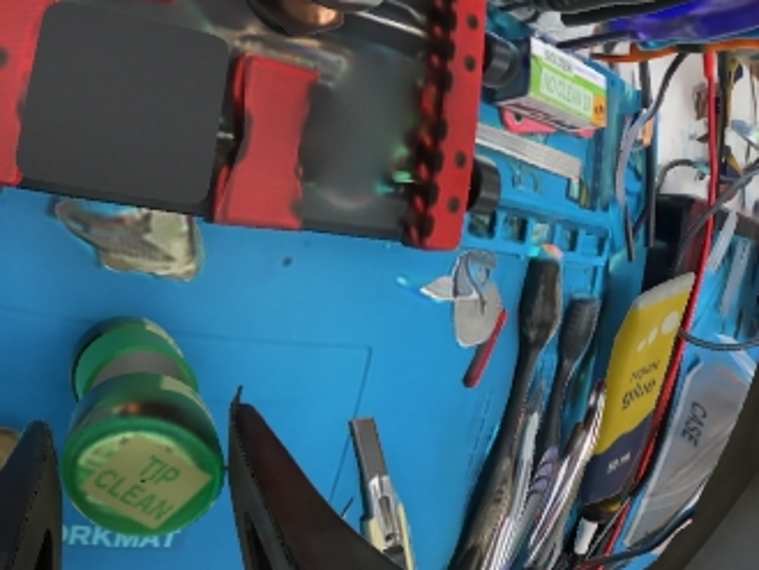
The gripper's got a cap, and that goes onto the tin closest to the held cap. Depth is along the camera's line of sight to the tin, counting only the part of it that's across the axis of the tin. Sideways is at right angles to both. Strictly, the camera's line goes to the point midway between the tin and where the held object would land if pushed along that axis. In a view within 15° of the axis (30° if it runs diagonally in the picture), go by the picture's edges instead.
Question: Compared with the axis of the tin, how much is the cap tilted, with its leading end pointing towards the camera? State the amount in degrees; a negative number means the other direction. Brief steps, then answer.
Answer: Leading end at (142,437)
10 mm back along its center line: (142,461)
If it were straight, that would be at (153,460)
The difference has a component of 3.4 px nearer to the camera
At about 4.34 px/mm, that's 3.4 / 4.34 = 0.8 mm
Its back end leans asin(0.8 / 10) = 5° that way, so its leading end points further from the camera
Answer: -5
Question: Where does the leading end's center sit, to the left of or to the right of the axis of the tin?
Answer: Left
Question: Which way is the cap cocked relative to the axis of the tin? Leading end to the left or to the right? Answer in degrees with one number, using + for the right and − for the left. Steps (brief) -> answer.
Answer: Leading end at (142,437)
10 mm back along its center line: (142,461)
If it were straight, that would be at (153,460)
The difference has a component of 9.8 px to the left
At about 5.28 px/mm, that's 9.8 / 5.28 = 1.9 mm
Its back end leans asin(1.9 / 10) = 11° that way, so its leading end points to the right
Answer: 11
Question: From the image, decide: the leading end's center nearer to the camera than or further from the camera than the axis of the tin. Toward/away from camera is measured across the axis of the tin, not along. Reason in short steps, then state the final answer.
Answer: Leading end at (142,437), tin at (141,400)
Gap along the axis ≈ 10.2 mm
Pushed straight on, it lands at (132,417)
Its miss has a component of 11.2 px further from the camera
Scale that way ≈ 3.96 px/mm
Offset = 11.2 / 3.96 = 2.8 mm
Answer: Further
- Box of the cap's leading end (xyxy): [68, 372, 214, 495]
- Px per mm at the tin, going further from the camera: 4.0
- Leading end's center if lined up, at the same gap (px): (152,419)
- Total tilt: 12°
